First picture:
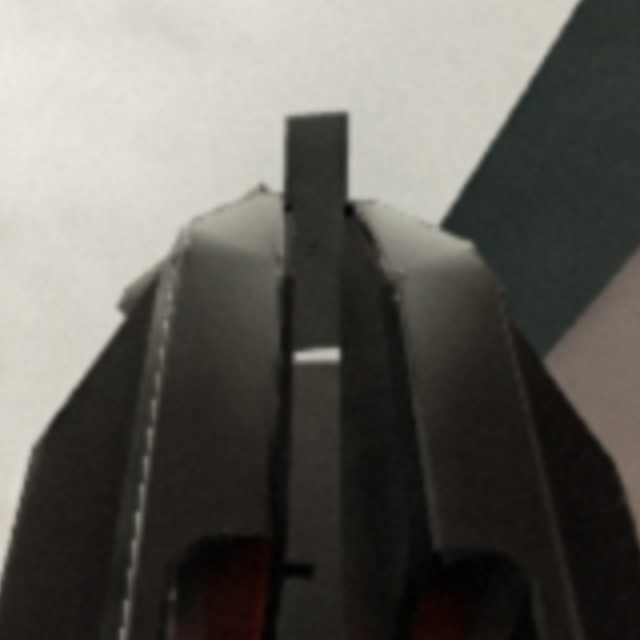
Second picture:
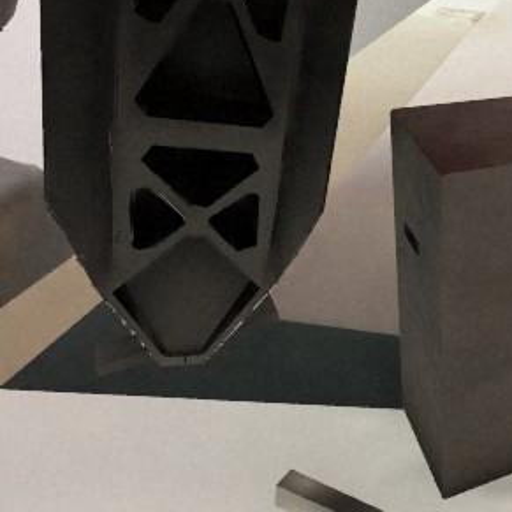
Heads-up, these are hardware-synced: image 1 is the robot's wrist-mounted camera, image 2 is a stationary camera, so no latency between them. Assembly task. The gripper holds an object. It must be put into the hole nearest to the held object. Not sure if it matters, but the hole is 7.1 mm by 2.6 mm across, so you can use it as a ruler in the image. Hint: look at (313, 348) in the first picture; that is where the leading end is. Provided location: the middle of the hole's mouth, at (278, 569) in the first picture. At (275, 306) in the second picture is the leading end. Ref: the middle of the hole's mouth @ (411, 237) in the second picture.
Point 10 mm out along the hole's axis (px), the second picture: (345, 250)

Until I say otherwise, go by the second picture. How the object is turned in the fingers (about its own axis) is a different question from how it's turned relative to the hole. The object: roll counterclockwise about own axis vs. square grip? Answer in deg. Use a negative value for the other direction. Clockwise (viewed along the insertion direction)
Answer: 6

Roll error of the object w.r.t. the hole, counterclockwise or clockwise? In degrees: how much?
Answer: Counterclockwise, 7°
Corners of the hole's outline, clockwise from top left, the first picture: (243, 560), (314, 562), (314, 578), (242, 576)
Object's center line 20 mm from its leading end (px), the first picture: (313, 149)
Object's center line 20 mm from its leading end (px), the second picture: (125, 353)
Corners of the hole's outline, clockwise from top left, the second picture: (404, 220), (417, 242), (418, 256), (404, 233)
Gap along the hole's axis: 20.5 mm

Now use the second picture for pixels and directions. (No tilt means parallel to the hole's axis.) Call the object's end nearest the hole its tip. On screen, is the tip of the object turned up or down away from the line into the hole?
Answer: up

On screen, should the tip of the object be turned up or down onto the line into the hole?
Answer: down

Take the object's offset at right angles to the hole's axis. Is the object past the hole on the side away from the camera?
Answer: Yes

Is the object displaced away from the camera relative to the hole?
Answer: Yes
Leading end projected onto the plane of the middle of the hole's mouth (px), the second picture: (407, 276)

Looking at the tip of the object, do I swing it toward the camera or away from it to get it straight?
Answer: Away
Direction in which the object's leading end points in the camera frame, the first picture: [0.01, 0.98, 0.21]
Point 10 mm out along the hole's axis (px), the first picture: (280, 488)

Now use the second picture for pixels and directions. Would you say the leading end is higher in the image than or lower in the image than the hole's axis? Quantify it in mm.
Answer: Lower, 6.0 mm

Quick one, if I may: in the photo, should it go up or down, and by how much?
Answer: Up, 6.0 mm
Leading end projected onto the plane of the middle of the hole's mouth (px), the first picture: (307, 516)

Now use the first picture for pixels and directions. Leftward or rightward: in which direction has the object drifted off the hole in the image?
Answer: Rightward

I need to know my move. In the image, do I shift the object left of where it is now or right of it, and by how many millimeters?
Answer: Left of it, 2.8 mm
